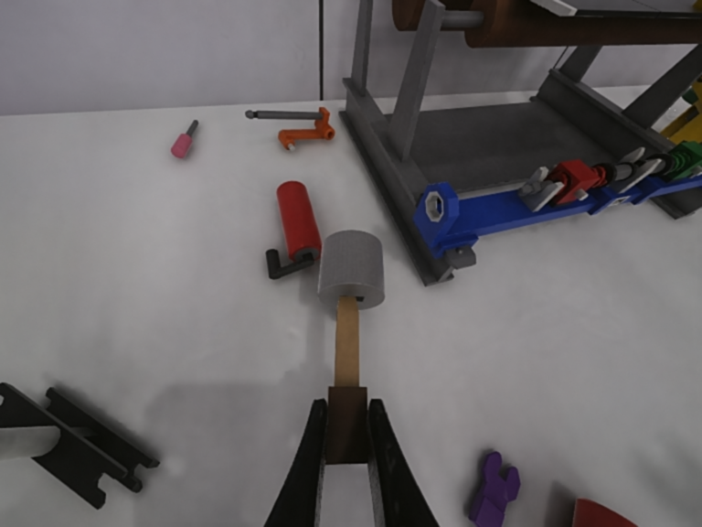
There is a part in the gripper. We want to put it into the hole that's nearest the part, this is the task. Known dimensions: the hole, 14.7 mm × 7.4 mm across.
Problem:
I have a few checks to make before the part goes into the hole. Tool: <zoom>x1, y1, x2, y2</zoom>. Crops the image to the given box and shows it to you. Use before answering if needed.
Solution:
<zoom>280, 260, 400, 380</zoom>
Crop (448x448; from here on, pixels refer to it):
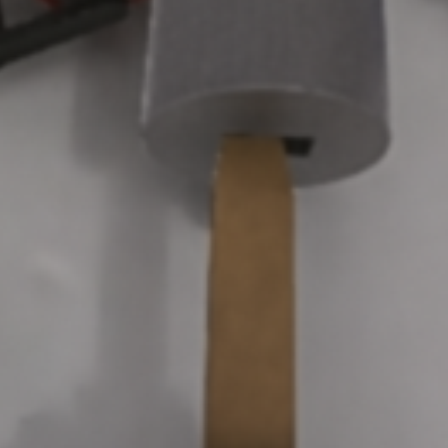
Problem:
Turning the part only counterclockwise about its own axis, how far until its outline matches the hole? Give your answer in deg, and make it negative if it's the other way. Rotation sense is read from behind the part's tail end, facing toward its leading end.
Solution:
3
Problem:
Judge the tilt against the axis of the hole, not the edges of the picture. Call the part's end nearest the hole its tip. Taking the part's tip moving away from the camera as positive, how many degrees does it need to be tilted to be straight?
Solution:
5°
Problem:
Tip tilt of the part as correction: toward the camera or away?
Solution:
As correction, the tip should be tilted 5° away from the camera.
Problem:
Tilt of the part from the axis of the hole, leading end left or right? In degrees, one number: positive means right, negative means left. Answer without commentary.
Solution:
0
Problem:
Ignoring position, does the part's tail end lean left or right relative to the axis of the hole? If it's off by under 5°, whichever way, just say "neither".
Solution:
neither
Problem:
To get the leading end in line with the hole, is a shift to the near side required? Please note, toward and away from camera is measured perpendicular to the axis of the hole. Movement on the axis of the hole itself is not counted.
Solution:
no
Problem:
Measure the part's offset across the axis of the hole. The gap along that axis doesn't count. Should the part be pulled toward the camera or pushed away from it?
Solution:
pushed
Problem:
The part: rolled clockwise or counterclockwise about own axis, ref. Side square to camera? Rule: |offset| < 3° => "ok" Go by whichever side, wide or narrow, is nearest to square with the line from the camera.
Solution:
clockwise
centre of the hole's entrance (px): (266,145)
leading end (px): (252,137)
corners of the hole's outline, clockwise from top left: (221,133), (315,138), (309,156), (219,152)
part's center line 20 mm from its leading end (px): (250,272)
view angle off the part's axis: 71°
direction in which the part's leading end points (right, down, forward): [0.01, -0.90, 0.45]
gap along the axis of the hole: 2.2 mm
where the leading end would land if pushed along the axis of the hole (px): (252,124)
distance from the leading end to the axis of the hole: 8.2 mm
